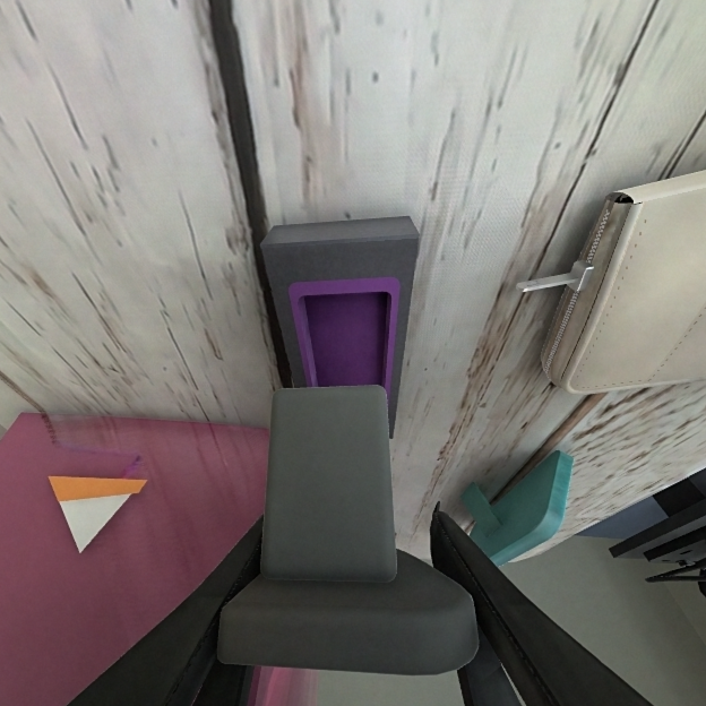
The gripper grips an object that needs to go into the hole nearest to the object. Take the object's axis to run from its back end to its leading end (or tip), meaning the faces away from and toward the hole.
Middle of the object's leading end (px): (337, 415)
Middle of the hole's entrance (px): (347, 366)
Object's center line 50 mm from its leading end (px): (338, 547)
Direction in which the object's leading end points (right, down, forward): [0.00, -0.96, 0.29]
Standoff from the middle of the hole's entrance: 33 mm
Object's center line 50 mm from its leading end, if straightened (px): (331, 541)
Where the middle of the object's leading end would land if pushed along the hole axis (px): (340, 366)
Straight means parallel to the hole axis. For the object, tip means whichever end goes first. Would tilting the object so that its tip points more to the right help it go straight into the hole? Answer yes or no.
yes
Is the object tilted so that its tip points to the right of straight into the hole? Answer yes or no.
no
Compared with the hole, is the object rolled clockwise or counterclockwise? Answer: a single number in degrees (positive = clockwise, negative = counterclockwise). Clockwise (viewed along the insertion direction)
-1
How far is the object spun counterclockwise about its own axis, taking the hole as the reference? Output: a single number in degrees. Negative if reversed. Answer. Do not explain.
1
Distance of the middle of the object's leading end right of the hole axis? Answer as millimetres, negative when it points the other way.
-3
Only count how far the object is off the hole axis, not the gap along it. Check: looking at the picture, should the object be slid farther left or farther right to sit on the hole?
Farther right
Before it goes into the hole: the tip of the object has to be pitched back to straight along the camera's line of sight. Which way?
Away from the lens
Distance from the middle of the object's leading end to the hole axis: 3 mm
